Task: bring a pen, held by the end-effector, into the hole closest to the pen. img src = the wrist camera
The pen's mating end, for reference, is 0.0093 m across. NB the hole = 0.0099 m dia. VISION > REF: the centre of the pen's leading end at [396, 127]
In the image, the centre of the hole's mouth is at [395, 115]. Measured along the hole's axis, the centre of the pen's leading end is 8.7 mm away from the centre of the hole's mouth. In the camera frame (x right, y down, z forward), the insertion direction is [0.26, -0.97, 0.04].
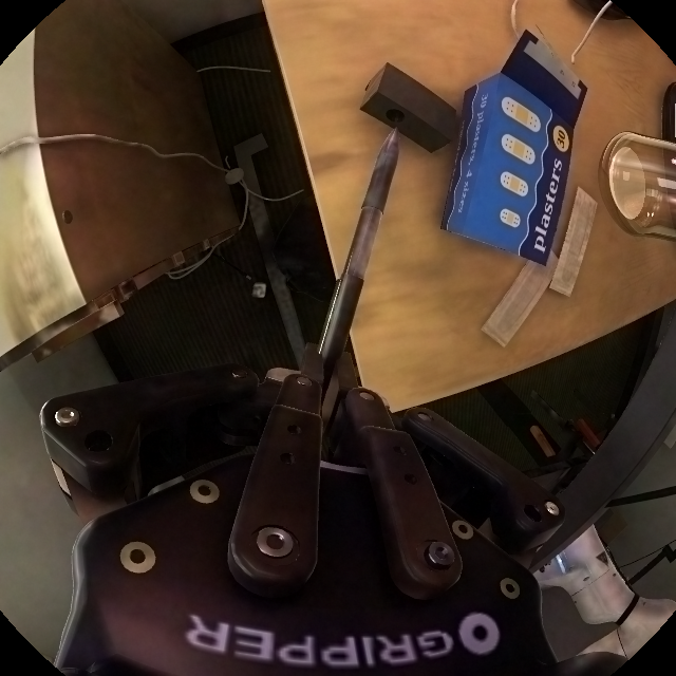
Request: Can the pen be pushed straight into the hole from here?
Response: No. Tilt the pen's rear end 4 deg nearer to the camera, pivoting on its leading end. Move the pen 2.2 mm to the left. Then guide it straight in.
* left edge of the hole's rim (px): [385, 113]
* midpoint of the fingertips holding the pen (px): [322, 369]
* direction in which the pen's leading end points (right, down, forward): [0.28, -0.96, -0.03]
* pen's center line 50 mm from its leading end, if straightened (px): [376, 207]
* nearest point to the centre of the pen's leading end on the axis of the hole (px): [392, 126]
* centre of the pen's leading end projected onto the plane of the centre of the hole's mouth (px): [399, 117]
